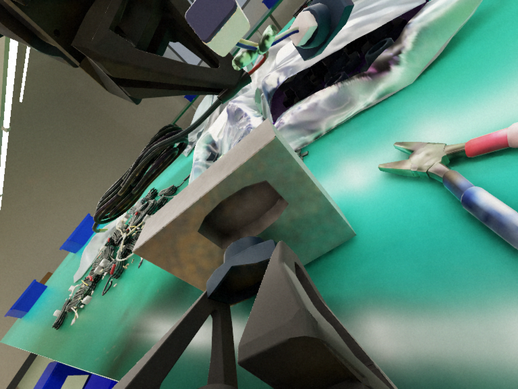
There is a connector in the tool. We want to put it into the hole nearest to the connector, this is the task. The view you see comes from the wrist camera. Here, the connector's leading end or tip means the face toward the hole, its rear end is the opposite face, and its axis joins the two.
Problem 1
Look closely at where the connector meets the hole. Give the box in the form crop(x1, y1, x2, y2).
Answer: crop(130, 150, 300, 320)
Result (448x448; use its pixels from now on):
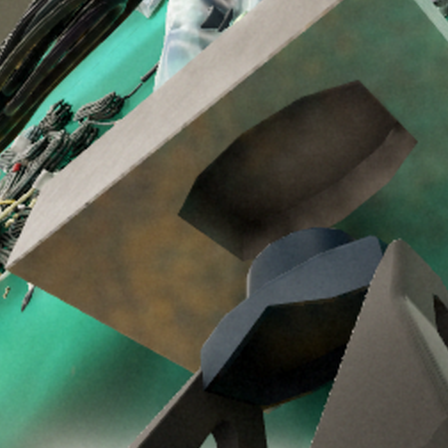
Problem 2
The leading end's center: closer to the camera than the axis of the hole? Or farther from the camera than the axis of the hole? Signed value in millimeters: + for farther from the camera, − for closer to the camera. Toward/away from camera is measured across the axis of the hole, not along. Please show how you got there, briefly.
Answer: Leading end at (302, 259), hole at (295, 179)
Gap along the axis ≈ 7.1 mm
Pushed straight in, it lands at (300, 237)
Its miss has a component of 58.9 px farther from the camera
Scale that way ≈ 3.1 px/mm
Offset = 58.9 / 3.1 = 19.0 mm
Final answer: 19.0
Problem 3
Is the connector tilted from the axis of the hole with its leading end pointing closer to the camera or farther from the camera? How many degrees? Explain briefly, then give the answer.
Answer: If it were straight, the connector would be seen about 47° from end-on
It's seen about 55° from end-on
Its rear end leans 55 - 47 = 8° farther from the camera, so its leading end points closer to the camera
Final answer: closer, 8 degrees
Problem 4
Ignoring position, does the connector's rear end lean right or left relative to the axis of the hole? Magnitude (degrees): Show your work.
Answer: Leading end at (302, 259)
20 mm back along its center line: (317, 335)
If it were straight, that would be at (306, 329)
The difference has a component of 10.8 px right
At about 4.67 px/mm, that's 10.8 / 4.67 = 2.3 mm
Its rear end leans asin(2.3 / 20) = 7° that way, so its leading end points left
Final answer: right, 7 degrees
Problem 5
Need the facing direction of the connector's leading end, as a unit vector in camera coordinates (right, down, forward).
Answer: [-0.21, -0.66, 0.72]
